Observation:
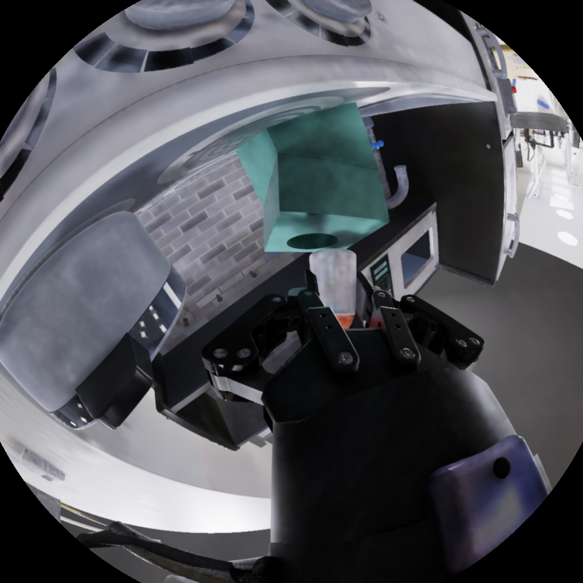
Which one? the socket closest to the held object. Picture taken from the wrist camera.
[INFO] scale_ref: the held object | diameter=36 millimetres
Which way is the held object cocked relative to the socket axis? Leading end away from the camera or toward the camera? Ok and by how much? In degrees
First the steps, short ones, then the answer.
If it were straight, the held object would be seen about 76° from end-on
It's seen about 74° from end-on
Its tail end leans 76 - 74 = 2° toward the camera, so its leading end points away from the camera
Answer: 2° away
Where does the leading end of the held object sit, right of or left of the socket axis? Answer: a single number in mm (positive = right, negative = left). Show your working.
Leading end at [332, 254], socket at [312, 242]
Gap along the axis ≈ 9.5 mm
Pushed straight in, it lands at [331, 242]
Its miss has a component of 18.9 px right
Scale that way ≈ 1.31 px/mm
Offset = 18.9 / 1.31 = 14.4 mm
Answer: 14.4
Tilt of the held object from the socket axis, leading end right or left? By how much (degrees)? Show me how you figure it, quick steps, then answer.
Leading end at [332, 254]
30 mm back along its center line: [333, 293]
If it were straight, that would be at [335, 293]
The difference has a component of 2.1 px left
At about 1.34 px/mm, that's 2.1 / 1.34 = 1.6 mm
Its tail end leans asin(1.6 / 30) = 3° that way, so its leading end points right
Answer: 3° right
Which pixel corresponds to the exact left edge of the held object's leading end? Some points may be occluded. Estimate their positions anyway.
[309, 255]
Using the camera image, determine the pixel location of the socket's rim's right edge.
[338, 240]
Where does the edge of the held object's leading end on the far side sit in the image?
[332, 260]
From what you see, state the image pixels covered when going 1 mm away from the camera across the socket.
0.4
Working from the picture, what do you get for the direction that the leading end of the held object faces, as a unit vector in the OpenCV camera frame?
[0.01, -0.99, 0.12]
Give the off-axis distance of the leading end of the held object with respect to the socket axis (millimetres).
15.4
